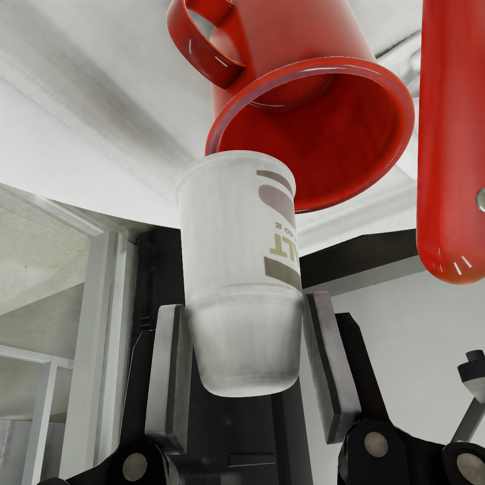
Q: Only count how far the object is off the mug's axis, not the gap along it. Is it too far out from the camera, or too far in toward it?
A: Too far in toward the camera, 18 mm.
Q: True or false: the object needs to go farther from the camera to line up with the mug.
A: True
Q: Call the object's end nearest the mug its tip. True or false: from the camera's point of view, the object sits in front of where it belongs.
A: True
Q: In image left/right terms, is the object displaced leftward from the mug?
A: Yes
